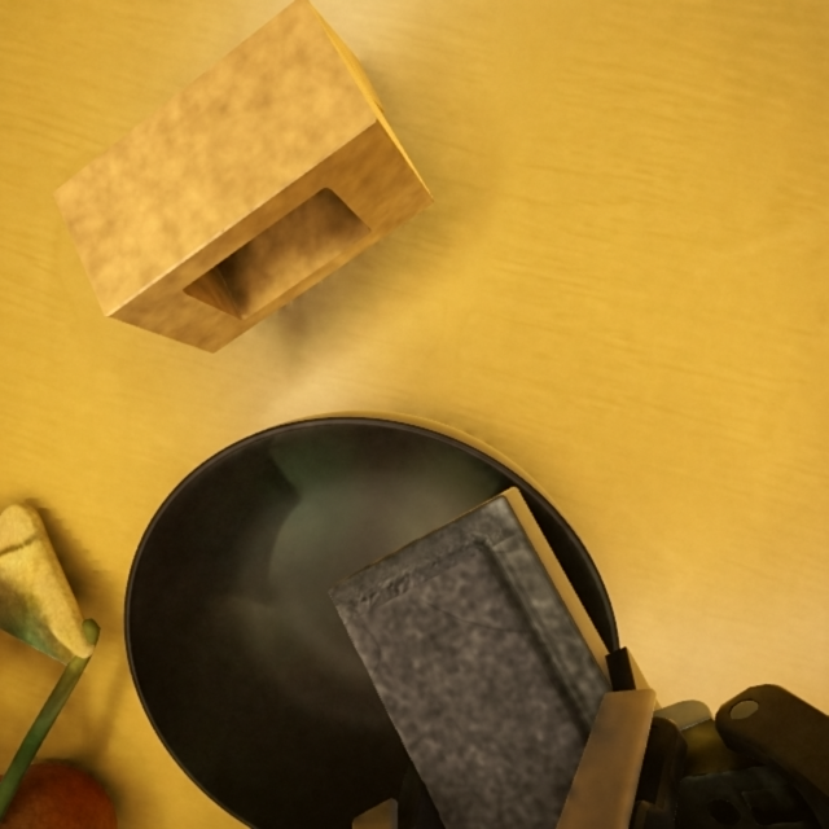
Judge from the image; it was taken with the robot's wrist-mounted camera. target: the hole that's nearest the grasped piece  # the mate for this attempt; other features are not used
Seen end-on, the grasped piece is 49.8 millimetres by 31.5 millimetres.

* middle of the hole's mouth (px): (280, 259)
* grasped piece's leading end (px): (425, 534)
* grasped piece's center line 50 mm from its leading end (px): (521, 715)
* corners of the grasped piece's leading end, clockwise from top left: (323, 590), (363, 567), (516, 485), (502, 494)
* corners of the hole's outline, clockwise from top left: (179, 291), (327, 185), (372, 231), (243, 320)
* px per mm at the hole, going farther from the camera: 1.8
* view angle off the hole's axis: 59°
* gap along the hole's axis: 93.3 mm
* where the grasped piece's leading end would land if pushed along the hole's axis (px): (277, 249)
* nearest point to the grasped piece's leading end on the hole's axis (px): (424, 537)
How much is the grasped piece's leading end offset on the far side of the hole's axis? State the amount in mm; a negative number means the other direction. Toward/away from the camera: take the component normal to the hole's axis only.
-6.0
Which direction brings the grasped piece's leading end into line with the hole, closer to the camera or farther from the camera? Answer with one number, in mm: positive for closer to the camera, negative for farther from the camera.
-6.0
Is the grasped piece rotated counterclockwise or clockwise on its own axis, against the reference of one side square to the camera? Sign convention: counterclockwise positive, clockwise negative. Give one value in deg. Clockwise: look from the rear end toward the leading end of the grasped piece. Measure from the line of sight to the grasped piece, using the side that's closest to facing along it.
15
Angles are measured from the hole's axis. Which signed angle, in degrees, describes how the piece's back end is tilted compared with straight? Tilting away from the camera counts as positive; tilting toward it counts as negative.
+7°
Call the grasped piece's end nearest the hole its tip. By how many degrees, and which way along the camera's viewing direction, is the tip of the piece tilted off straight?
7° toward the camera
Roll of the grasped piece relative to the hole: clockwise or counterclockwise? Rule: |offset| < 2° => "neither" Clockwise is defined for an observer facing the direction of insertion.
neither
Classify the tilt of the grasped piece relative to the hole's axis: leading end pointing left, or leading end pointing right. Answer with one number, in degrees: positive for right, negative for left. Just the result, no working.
0
